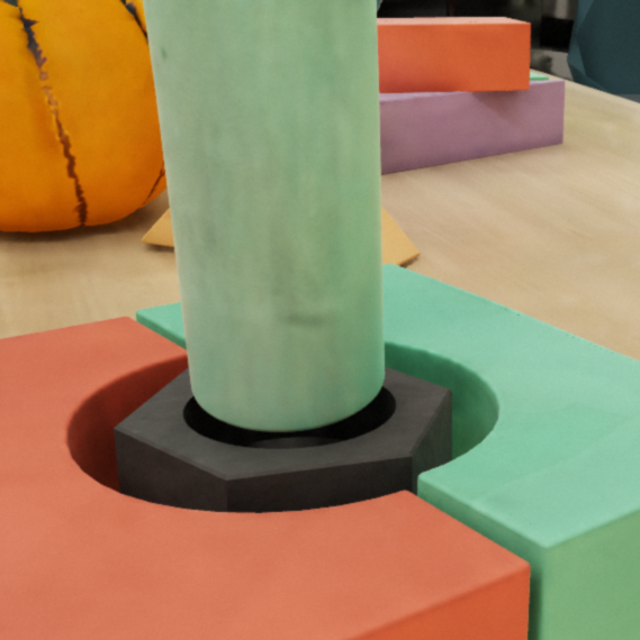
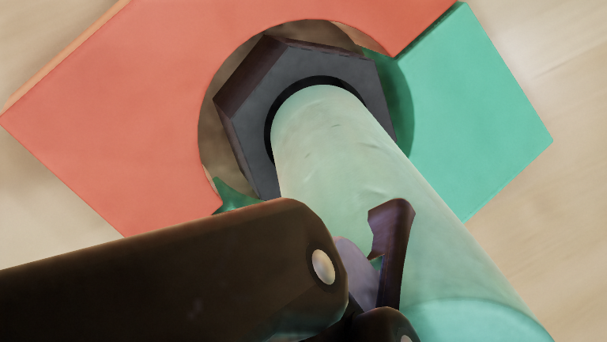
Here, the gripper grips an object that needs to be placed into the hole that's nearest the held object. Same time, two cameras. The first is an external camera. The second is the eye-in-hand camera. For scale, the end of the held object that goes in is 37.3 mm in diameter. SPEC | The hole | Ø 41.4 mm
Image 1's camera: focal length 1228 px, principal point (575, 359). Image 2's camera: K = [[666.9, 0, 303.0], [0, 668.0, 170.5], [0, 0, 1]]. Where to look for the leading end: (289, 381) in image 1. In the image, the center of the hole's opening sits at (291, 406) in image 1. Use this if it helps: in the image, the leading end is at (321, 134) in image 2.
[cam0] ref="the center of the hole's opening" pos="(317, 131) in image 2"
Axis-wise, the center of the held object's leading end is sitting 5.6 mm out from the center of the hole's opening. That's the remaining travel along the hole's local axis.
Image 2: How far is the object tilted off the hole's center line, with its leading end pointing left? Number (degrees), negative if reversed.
-12
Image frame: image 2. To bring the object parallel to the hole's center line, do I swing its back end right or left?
Right
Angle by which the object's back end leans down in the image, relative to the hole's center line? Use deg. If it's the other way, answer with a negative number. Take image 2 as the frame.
0
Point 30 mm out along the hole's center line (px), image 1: (285, 261)
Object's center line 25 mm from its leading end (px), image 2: (330, 154)
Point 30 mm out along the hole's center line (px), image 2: (346, 153)
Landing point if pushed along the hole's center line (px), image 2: (316, 131)
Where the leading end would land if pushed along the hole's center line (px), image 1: (290, 407)
